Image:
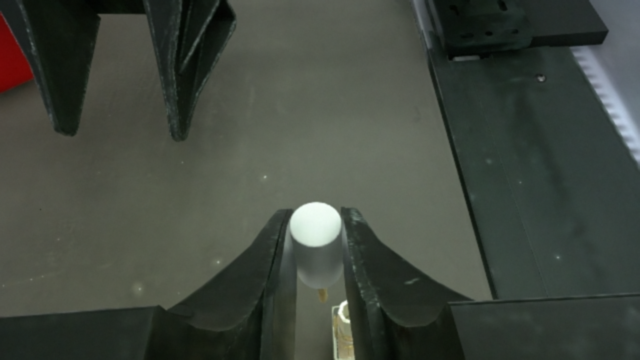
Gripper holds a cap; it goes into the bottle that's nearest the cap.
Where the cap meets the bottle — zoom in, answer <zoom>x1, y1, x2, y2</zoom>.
<zoom>270, 230, 400, 360</zoom>
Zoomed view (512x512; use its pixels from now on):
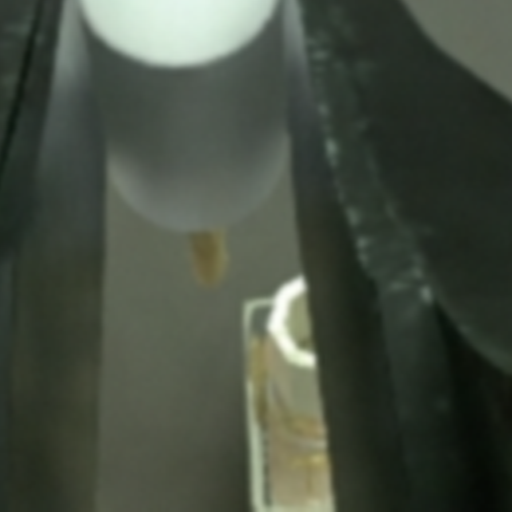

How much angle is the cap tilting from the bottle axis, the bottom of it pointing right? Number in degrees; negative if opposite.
-1

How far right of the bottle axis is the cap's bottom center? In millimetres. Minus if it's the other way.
-10.8

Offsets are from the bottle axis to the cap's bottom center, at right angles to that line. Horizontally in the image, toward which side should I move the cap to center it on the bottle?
The right.

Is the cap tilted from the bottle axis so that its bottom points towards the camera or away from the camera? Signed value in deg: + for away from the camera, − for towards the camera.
-1

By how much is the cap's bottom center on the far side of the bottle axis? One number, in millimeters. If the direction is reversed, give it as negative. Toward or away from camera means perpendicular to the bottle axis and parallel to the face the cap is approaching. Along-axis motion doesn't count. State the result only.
-5.2

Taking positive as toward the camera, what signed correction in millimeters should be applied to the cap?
-5.2 mm
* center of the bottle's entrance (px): (319, 320)
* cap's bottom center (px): (210, 275)
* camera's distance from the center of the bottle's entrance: 21.0 cm
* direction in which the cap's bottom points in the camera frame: [0.05, 0.60, 0.80]
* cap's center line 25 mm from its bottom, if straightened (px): (194, 163)
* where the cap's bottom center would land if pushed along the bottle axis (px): (224, 375)
